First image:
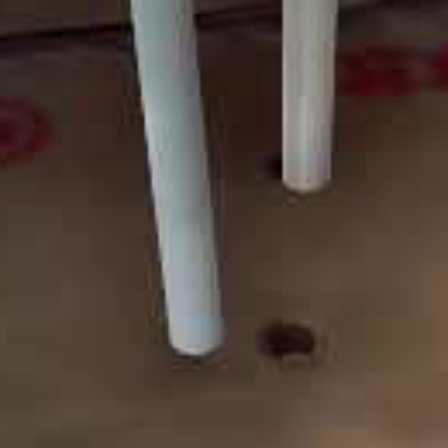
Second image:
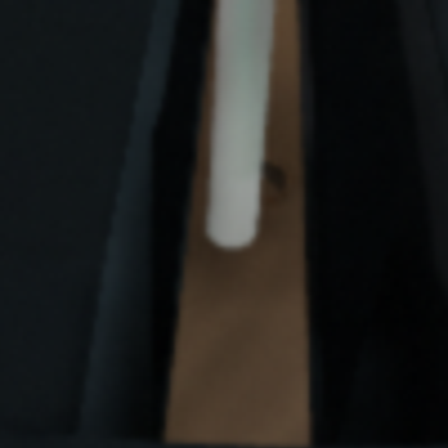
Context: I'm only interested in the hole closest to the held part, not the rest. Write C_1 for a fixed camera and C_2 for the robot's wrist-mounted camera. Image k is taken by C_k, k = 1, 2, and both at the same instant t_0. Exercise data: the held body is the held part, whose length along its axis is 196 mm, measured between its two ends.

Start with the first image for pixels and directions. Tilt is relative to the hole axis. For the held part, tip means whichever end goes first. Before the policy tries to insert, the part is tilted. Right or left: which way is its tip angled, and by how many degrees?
Left, 2 degrees
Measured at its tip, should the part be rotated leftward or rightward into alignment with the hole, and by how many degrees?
Rightward, 2°
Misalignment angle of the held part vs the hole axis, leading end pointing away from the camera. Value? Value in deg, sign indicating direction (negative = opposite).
-9
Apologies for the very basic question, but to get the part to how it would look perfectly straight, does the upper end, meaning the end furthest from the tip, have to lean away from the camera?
No
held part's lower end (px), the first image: [197, 342]
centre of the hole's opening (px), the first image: [291, 342]
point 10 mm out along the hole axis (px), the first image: [284, 268]
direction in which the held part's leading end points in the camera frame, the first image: [0.04, 0.79, 0.62]
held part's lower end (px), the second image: [231, 232]
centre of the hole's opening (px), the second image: [263, 179]
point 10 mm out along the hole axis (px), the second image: [279, 139]
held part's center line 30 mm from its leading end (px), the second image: [242, 70]
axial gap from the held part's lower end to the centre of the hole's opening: 0.003 m
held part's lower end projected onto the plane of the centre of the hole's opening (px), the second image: [227, 243]
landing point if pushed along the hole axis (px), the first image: [200, 364]
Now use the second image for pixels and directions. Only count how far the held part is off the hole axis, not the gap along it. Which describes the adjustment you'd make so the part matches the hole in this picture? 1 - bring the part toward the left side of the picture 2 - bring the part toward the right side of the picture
2
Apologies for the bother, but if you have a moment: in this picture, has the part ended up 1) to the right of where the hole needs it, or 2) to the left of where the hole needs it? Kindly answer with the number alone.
2
